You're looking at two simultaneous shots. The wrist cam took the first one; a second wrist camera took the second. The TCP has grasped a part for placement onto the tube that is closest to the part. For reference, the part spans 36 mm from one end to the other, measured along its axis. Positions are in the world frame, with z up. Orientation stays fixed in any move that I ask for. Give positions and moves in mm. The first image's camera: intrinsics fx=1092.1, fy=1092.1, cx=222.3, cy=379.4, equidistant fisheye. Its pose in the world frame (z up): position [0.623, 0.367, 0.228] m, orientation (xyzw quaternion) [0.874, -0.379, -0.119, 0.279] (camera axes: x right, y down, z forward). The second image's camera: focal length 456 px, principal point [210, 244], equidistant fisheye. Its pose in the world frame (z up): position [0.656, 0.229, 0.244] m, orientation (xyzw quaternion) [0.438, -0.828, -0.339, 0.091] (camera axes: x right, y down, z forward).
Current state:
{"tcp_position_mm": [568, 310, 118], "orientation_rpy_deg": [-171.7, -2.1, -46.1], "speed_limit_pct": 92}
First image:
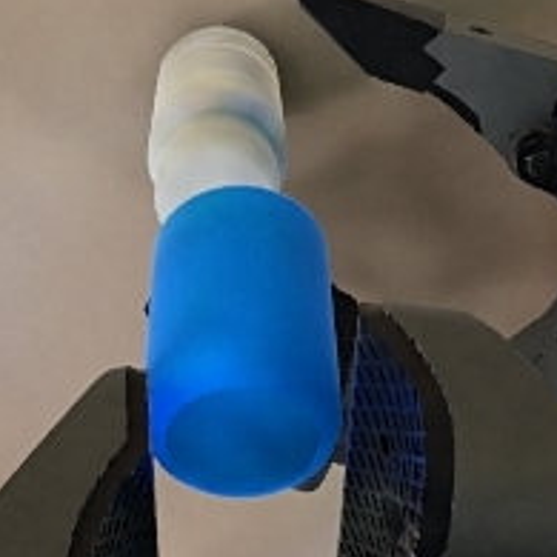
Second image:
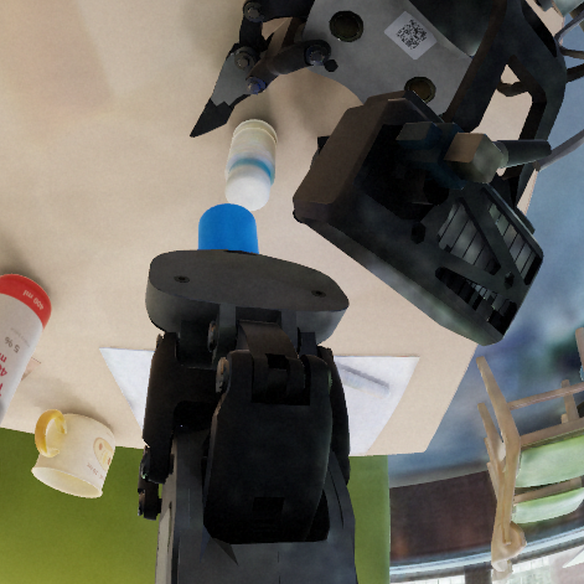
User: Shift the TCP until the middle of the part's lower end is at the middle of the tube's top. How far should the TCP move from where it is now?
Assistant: [-7, -2, -32]
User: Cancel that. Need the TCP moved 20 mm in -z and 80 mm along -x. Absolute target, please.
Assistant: [488, 310, 98]
